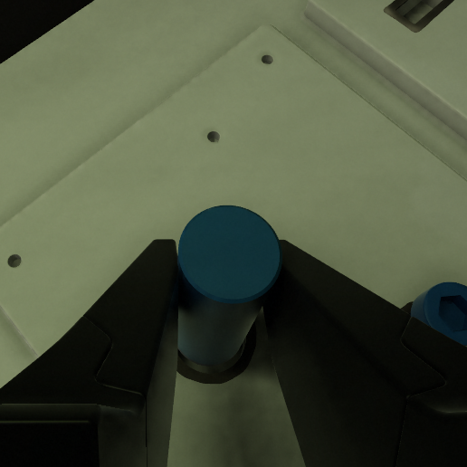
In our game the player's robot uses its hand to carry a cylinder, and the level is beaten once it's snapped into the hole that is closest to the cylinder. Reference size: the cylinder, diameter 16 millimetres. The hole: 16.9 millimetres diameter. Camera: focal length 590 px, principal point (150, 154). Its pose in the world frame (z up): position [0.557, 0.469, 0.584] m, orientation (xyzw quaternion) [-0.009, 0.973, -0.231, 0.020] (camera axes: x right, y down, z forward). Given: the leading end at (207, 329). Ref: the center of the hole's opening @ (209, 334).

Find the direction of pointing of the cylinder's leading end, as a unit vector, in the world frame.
[0.02, 0.06, -1.00]
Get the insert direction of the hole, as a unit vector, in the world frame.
[0.00, 0.00, -1.00]
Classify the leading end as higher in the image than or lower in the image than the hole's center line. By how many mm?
Higher, 0.3 mm
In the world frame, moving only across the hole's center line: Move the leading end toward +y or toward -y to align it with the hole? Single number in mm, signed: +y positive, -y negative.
0.3
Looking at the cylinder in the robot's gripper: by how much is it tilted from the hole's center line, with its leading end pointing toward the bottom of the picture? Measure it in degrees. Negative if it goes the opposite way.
3
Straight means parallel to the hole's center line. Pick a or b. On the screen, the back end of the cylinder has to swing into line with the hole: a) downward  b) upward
a
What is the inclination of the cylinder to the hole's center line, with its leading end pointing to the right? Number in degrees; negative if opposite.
-1
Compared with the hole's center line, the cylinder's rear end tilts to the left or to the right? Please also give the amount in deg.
Right, 1 deg
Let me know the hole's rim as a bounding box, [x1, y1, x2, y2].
[172, 297, 245, 373]
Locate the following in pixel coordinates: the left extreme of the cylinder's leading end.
(172, 329)
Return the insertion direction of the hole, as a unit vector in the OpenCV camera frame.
[0.03, 0.45, 0.89]
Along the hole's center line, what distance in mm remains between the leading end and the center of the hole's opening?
Hard to tell when looking along the axis: probably 0 to 15 mm. A look from the side would help.
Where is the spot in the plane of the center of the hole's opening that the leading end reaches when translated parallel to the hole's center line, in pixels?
(206, 333)
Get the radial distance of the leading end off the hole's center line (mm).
0.7 mm
